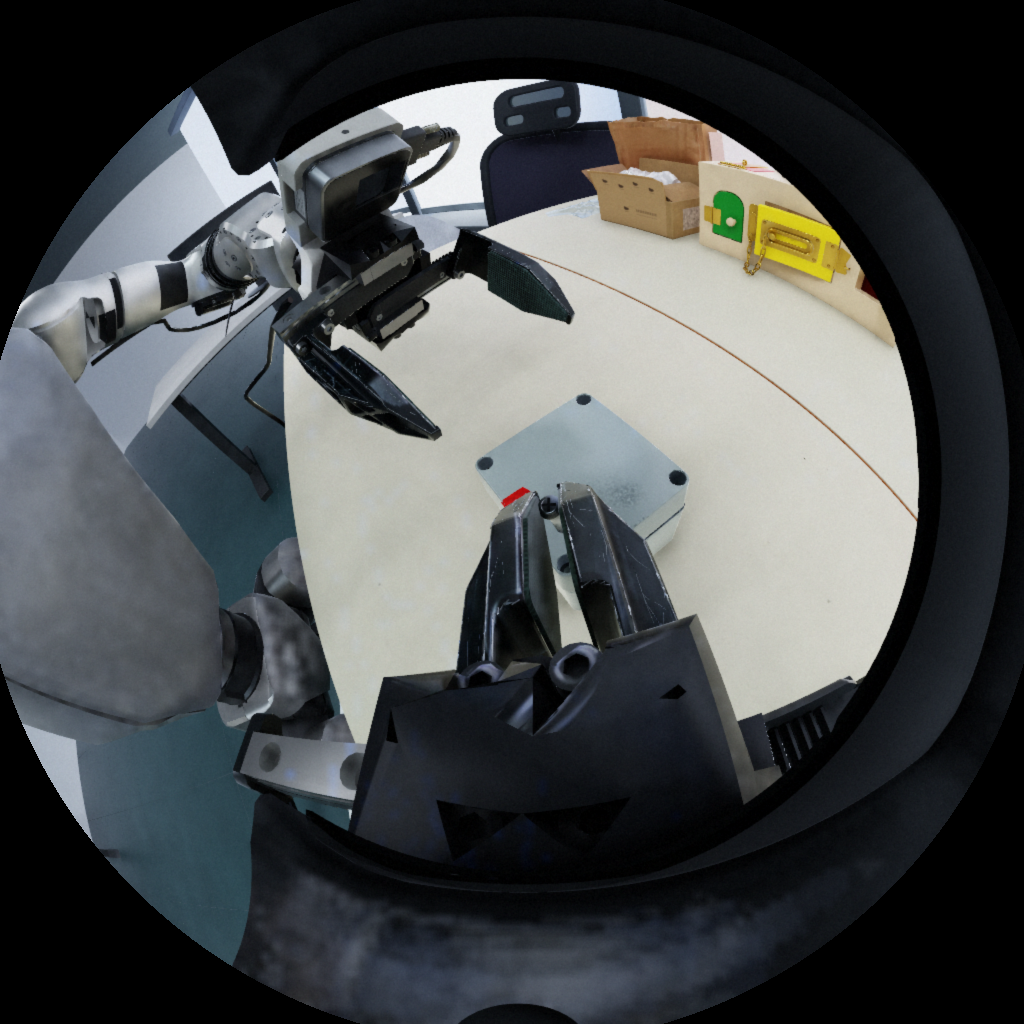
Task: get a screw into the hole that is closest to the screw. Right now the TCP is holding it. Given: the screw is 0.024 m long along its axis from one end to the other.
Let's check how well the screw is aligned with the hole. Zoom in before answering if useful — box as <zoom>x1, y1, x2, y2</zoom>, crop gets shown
<zoom>490, 450, 630, 590</zoom>
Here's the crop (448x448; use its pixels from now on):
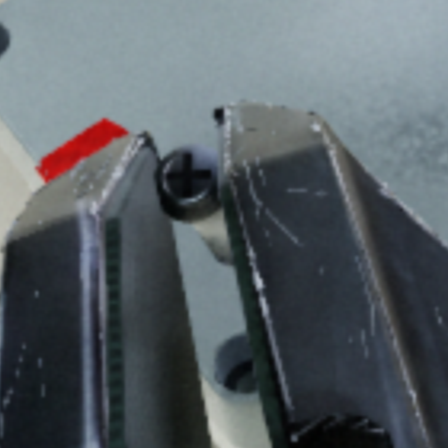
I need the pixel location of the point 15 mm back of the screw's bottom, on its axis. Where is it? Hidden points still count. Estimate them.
[207, 206]
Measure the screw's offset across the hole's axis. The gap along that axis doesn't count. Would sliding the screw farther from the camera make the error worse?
Yes
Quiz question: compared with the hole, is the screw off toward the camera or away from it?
Away from it
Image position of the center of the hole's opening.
[246, 362]
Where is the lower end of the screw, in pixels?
[233, 250]
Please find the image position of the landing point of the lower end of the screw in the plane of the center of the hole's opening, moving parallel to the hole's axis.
[257, 341]
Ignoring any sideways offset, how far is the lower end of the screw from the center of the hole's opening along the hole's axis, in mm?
25.7 mm
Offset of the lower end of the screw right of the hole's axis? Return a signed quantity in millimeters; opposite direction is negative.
2.0
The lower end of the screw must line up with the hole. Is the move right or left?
Left
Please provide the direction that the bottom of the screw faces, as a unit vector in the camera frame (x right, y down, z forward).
[0.30, 0.32, 0.90]
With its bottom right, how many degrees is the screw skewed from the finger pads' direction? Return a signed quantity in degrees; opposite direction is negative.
1
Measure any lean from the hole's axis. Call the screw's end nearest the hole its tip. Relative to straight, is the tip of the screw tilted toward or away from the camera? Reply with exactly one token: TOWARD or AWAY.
AWAY
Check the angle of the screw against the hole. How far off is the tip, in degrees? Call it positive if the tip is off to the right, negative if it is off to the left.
+5°
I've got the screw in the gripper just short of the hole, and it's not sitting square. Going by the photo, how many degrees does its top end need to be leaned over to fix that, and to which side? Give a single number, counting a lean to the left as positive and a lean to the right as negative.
-5°
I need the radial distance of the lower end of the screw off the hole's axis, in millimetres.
3.1
